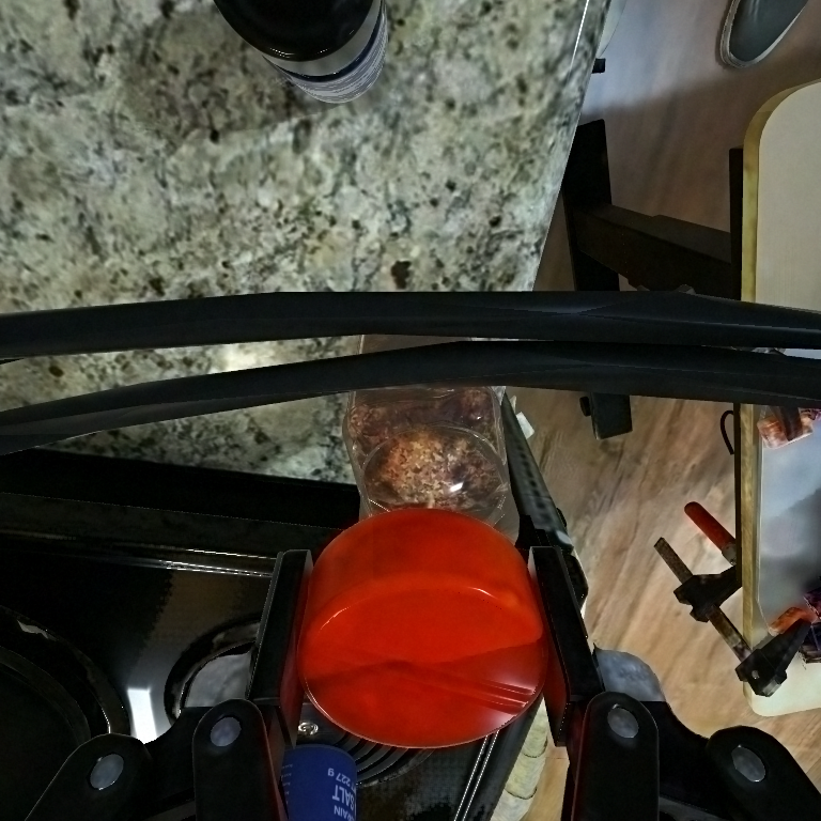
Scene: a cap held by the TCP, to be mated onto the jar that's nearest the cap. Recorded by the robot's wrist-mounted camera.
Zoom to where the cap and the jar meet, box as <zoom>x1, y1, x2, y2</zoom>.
<zoom>120, 290, 570, 740</zoom>
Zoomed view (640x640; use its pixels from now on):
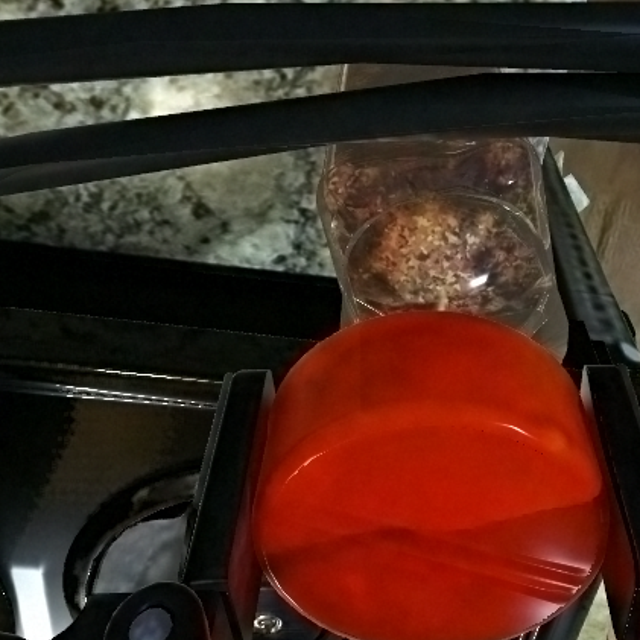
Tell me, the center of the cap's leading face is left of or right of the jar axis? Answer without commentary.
left
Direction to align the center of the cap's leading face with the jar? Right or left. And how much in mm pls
right, 6.6 mm
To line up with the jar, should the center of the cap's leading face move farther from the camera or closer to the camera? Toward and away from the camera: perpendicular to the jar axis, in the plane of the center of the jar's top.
farther
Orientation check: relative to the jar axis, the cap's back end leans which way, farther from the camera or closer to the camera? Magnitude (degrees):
closer, 1 degree
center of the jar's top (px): (453, 343)
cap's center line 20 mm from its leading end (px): (430, 536)
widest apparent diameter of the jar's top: 230 px
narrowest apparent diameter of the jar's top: 180 px
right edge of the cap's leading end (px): (587, 426)
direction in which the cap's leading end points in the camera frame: [-0.01, -0.45, 0.89]
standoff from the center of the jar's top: 31.0 mm
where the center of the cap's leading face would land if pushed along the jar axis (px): (421, 325)
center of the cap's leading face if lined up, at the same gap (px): (465, 456)
